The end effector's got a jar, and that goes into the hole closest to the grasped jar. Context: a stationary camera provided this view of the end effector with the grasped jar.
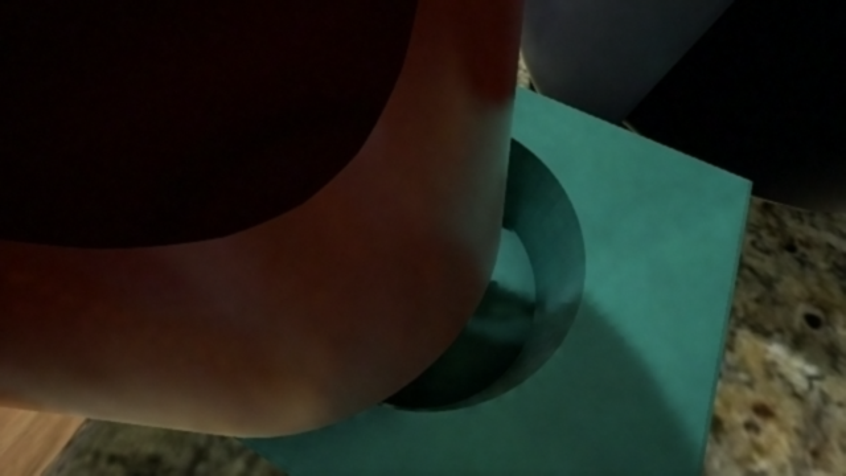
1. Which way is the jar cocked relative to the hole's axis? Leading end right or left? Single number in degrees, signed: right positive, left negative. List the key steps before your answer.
Leading end at [314, 231]
30 mm back along its center line: [225, 103]
If it were straight, that would be at [256, 127]
The difference has a component of 32.4 px left
At about 8.4 px/mm, that's 32.4 / 8.4 = 3.9 mm
Its top leans asin(3.9 / 30) = 7° that way, so its leading end points right
Answer: +7

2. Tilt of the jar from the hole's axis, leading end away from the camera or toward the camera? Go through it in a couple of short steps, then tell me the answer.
Leading end at [314, 231]
30 mm back along its center line: [225, 103]
If it were straight, that would be at [256, 127]
The difference has a component of 32.6 px away from the camera
At about 6.09 px/mm, that's 32.6 / 6.09 = 5.4 mm
Its top leans asin(5.4 / 30) = 10° that way, so its leading end points toward the camera
Answer: Toward

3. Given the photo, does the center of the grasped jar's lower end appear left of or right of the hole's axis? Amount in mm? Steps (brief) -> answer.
Leading end at [314, 231], hole at [425, 234]
Gap along the axis ≈ 9.1 mm
Pushed straight in, it lands at [323, 249]
Its miss has a component of 103.0 px left
Scale that way ≈ 4.51 px/mm
Offset = 103.0 / 4.51 = 22.8 mm
Answer: 22.8 mm left
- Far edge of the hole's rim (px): [394, 113]
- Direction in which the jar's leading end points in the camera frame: [0.13, 0.53, 0.84]
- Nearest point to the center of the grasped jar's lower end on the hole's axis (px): [428, 216]
